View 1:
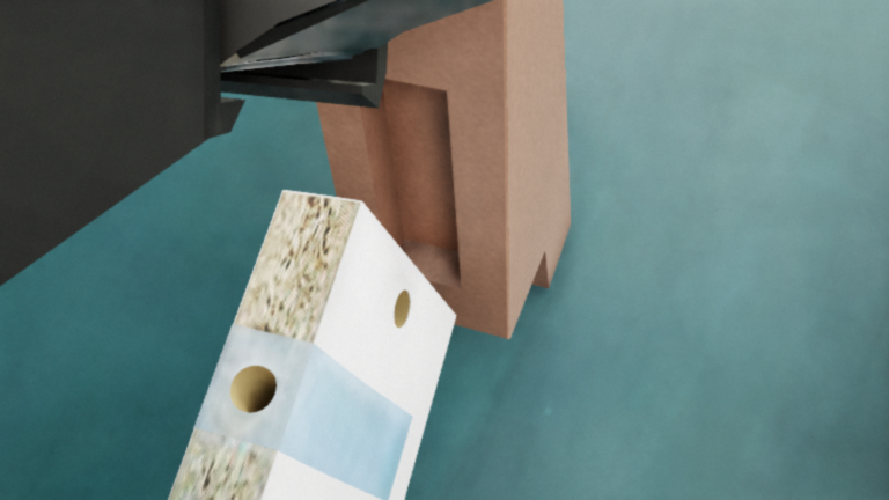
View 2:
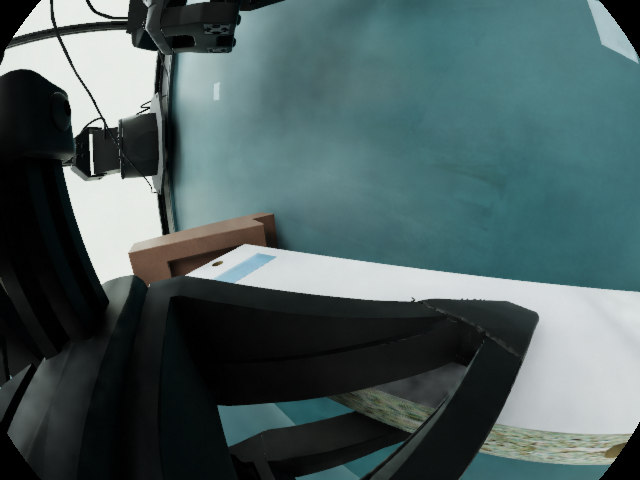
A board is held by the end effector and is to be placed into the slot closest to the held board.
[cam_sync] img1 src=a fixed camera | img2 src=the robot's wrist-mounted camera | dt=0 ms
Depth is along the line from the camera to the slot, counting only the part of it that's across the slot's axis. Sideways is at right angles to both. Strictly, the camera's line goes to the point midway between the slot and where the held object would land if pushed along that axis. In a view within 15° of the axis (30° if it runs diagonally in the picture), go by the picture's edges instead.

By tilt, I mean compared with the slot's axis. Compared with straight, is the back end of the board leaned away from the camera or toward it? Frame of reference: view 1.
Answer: Away from the camera
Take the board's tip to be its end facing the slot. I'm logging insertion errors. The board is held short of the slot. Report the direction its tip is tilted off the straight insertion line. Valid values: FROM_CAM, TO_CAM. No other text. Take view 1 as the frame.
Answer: TO_CAM
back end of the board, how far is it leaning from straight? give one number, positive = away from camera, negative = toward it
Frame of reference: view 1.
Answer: +16°
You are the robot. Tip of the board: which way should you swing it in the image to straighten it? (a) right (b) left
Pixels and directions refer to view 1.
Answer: a
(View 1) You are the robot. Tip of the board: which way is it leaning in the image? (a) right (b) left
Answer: b
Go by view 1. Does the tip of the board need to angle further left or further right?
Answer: Further right
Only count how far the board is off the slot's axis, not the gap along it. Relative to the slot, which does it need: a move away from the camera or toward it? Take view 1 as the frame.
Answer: toward
